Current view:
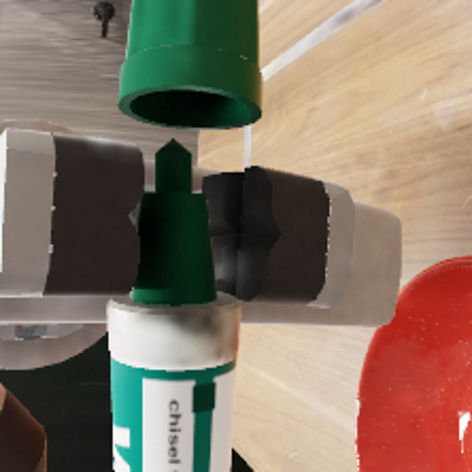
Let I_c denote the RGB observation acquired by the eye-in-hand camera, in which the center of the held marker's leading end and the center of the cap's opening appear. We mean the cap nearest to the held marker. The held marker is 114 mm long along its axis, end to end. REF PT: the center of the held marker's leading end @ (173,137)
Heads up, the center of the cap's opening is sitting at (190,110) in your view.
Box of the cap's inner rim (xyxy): [129, 89, 250, 127]
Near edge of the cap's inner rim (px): (192,89)
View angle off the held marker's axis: 81 degrees
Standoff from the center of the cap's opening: 3.8 mm
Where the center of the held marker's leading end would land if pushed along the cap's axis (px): (174,109)
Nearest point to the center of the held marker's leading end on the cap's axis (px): (188,139)
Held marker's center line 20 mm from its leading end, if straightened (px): (162,298)

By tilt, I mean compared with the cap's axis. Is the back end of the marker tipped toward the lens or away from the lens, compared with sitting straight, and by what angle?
Away from the lens, 7°

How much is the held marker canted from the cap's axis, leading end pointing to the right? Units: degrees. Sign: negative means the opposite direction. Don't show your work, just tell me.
-4

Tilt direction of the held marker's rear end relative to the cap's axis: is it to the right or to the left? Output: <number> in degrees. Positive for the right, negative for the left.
4
